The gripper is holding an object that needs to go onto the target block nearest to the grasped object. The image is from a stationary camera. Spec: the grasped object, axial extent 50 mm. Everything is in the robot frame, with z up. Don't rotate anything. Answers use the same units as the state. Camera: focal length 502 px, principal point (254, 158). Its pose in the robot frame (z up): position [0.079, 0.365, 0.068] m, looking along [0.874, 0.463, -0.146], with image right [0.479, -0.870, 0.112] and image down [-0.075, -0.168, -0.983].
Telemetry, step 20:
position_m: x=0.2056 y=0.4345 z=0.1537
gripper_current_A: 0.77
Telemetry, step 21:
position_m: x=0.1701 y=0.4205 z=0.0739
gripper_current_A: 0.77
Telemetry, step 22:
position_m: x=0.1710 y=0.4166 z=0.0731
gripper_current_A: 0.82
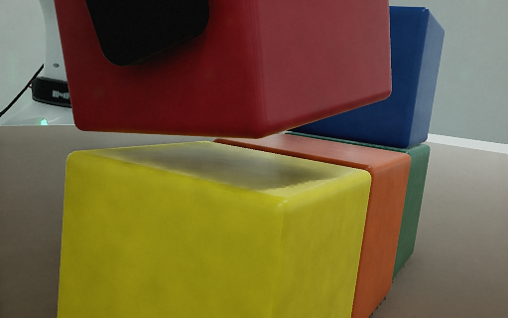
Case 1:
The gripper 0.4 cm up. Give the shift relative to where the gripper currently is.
x=0.0000 y=0.0000 z=0.0040
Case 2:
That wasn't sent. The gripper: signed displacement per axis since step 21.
x=0.0009 y=-0.0039 z=-0.0008
